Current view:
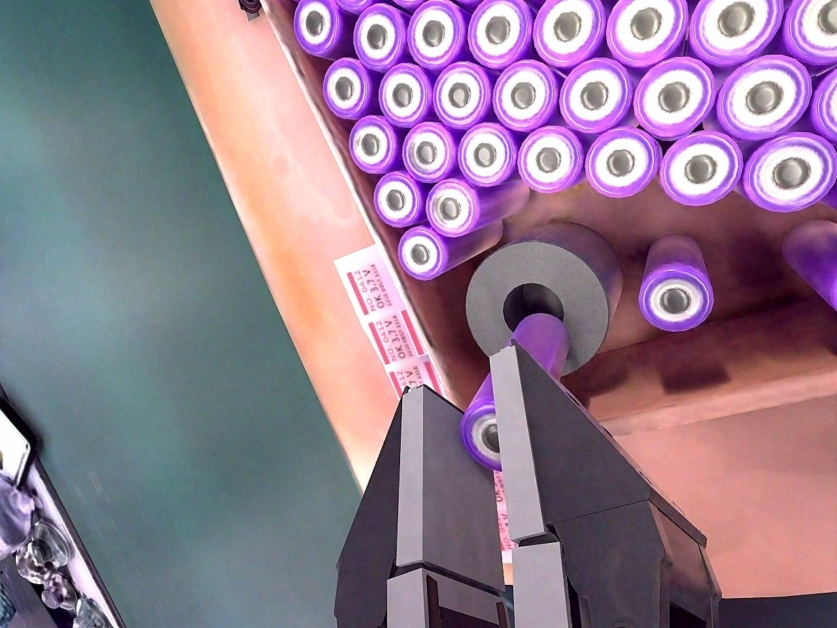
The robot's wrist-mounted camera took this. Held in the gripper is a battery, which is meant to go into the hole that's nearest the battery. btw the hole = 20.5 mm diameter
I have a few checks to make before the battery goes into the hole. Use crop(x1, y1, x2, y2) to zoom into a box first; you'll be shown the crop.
crop(470, 220, 670, 420)
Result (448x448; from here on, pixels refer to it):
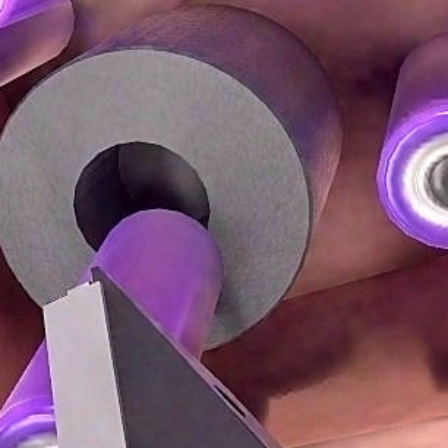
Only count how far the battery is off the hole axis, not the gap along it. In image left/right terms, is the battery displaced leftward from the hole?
No
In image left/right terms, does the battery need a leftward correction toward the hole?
Yes
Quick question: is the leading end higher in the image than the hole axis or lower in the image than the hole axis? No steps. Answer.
lower
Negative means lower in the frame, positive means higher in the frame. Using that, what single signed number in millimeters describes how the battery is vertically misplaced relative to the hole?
-8 mm
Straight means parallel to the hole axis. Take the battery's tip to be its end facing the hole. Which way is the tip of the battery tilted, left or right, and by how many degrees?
Left, 4 degrees
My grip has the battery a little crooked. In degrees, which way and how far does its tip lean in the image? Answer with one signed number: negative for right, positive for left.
4°
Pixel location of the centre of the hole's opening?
(139, 208)
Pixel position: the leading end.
(161, 264)
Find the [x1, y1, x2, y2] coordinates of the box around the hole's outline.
[73, 142, 209, 271]
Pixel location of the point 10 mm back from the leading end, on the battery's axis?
(151, 288)
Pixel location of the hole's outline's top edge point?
(145, 141)
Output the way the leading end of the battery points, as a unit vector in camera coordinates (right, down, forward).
[0.37, -0.30, 0.88]
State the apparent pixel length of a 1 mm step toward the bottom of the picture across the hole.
6.3
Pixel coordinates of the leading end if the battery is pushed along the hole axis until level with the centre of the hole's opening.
(165, 259)
